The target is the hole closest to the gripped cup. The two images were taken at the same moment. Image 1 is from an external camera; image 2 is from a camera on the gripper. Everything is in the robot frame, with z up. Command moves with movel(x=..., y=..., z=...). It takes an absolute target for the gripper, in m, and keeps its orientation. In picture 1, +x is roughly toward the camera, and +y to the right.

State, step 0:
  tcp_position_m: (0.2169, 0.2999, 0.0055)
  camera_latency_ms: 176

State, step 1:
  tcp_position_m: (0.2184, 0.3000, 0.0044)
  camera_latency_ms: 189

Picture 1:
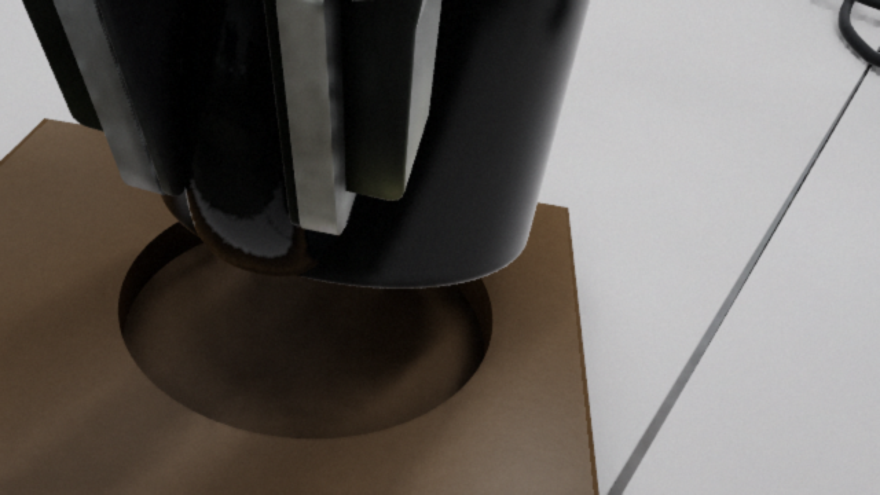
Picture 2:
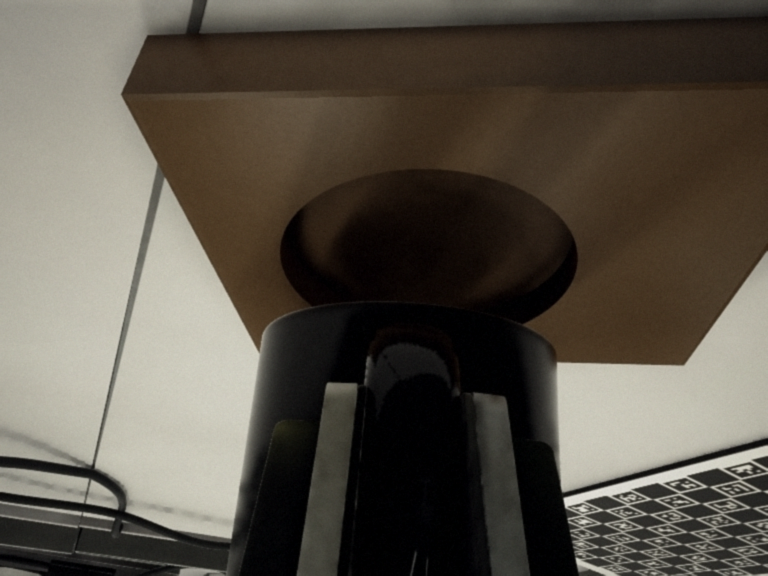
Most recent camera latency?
189 ms

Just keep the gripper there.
movel(x=0.2184, y=0.3000, z=0.0044)

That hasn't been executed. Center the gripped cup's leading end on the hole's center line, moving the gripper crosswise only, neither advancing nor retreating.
movel(x=0.2295, y=0.2953, z=0.0044)

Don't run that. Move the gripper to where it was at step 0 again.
movel(x=0.2169, y=0.2999, z=0.0055)
